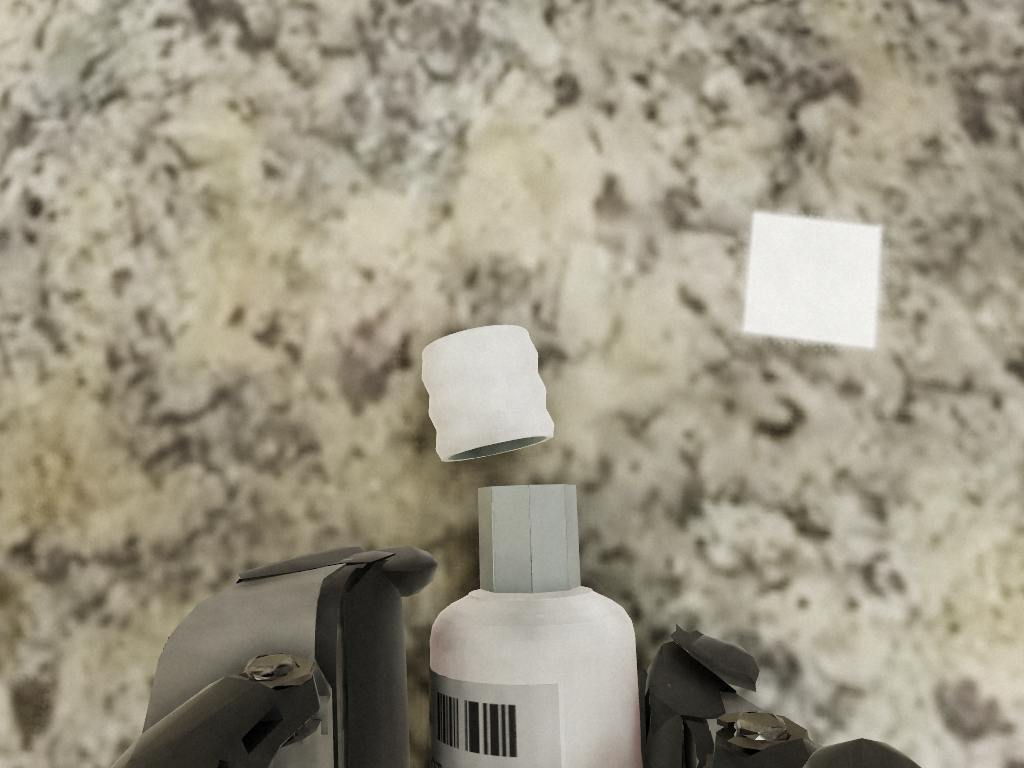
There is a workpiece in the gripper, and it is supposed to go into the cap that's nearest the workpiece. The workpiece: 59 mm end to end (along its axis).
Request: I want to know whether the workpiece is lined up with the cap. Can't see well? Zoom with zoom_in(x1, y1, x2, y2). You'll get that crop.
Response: zoom_in(230, 218, 780, 768)
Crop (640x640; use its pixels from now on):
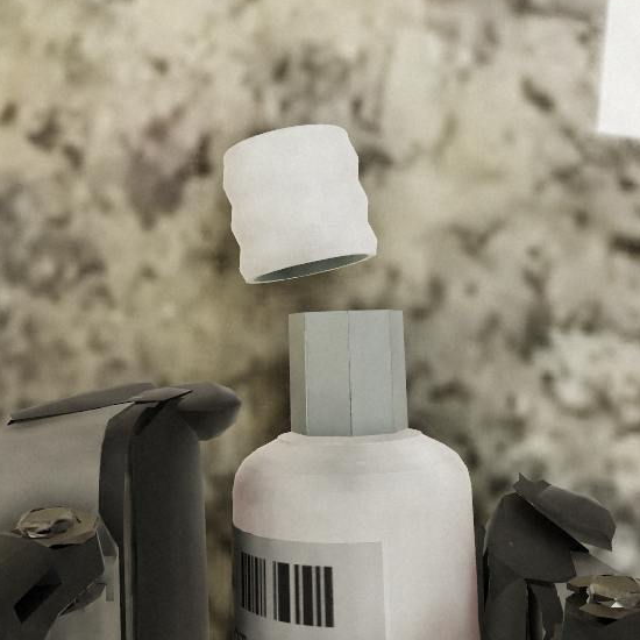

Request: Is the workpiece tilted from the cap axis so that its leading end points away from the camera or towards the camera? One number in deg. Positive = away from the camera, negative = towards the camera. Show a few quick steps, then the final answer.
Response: If it were straight, the workpiece would be seen about 88° from end-on
It's seen about 88° from end-on
Its rear end leans 88 - 88 = 0°
Final answer: 0

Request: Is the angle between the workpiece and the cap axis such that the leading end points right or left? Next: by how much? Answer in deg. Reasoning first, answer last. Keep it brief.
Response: Leading end at (345, 312)
30 mm back along its center line: (353, 536)
If it were straight, that would be at (393, 531)
The difference has a component of 40.2 px left
At about 7.39 px/mm, that's 40.2 / 7.39 = 5.4 mm
Its rear end leans asin(5.4 / 30) = 10° that way, so its leading end points right
Final answer: right, 10°

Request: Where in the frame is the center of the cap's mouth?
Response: (311, 268)

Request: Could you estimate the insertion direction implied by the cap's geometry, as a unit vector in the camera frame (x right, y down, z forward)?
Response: [-0.21, -0.96, 0.19]

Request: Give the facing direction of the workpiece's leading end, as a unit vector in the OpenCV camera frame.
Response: [-0.03, -0.98, 0.18]

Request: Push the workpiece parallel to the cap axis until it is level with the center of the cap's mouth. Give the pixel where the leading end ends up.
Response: (334, 260)
